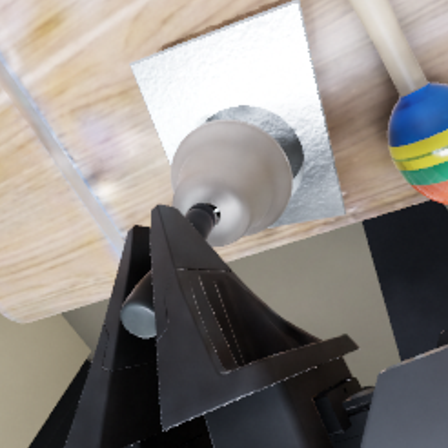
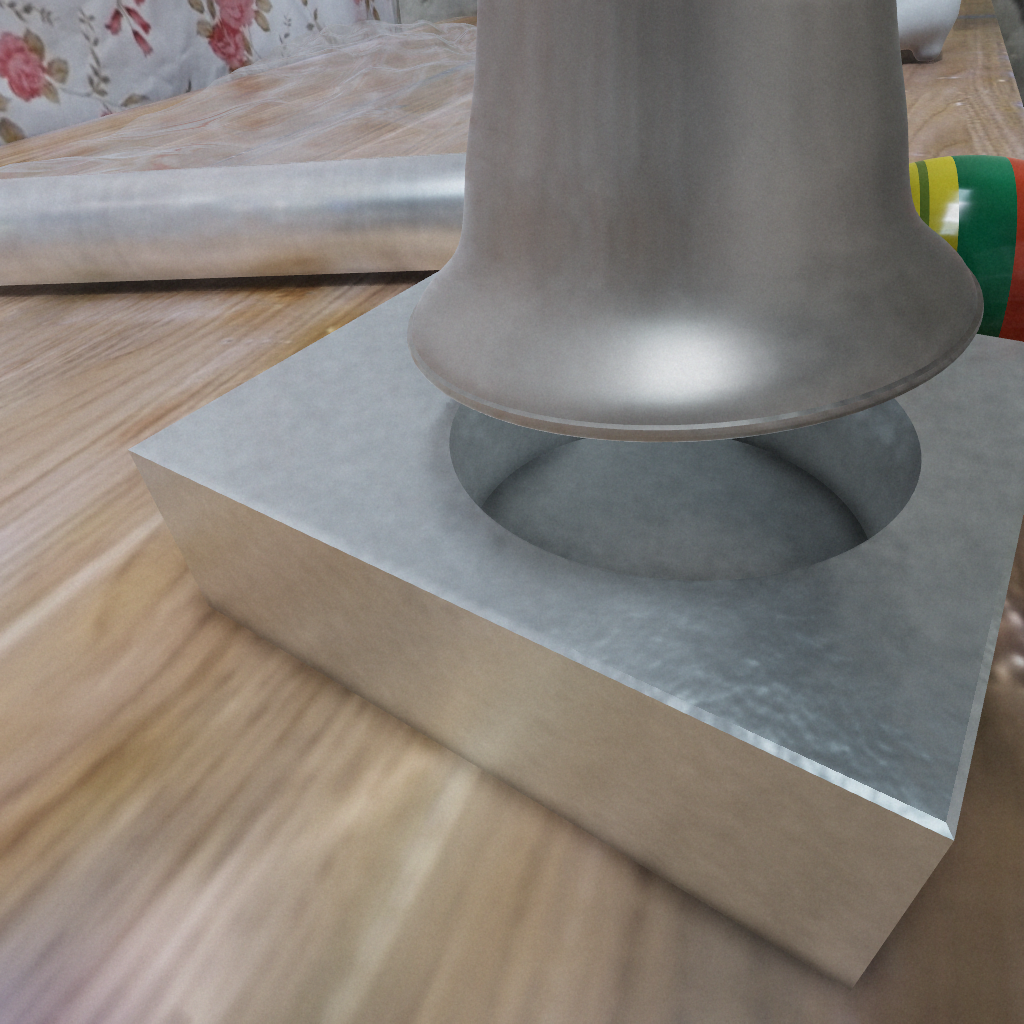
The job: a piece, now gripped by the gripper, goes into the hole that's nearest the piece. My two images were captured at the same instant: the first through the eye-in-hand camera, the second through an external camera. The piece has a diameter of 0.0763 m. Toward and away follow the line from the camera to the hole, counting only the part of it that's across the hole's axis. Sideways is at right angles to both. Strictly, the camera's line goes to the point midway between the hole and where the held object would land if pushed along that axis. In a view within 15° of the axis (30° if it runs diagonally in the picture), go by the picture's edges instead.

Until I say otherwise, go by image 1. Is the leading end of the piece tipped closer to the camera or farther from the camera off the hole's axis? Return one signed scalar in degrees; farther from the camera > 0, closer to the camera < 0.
+3

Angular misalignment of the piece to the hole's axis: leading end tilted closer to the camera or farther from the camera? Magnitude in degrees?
farther, 3°

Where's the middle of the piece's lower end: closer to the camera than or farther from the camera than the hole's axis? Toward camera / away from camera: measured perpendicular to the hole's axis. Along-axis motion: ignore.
farther

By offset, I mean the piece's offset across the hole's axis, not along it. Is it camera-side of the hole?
No.

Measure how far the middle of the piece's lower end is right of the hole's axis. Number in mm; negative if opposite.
-4

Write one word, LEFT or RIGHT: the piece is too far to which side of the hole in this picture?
LEFT

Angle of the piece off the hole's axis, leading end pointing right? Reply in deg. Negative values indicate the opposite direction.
+3

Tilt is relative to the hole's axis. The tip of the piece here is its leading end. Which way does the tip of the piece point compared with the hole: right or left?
Right
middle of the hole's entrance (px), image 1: [245, 163]
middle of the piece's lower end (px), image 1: [229, 181]
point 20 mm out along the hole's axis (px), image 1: [240, 174]
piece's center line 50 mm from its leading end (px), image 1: [207, 214]
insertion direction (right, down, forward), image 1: [0.22, -0.43, 0.88]
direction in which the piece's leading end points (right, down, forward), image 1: [0.25, -0.37, 0.89]
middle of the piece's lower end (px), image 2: [671, 301]
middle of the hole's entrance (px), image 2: [671, 420]
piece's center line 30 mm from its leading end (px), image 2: [671, 57]
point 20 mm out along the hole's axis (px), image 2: [680, 310]
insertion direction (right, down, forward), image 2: [0.08, 0.77, 0.64]
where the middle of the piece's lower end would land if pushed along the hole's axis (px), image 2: [661, 441]
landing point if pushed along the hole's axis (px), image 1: [236, 167]

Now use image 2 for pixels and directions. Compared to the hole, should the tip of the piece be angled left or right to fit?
Left.

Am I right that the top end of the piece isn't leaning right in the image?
Yes
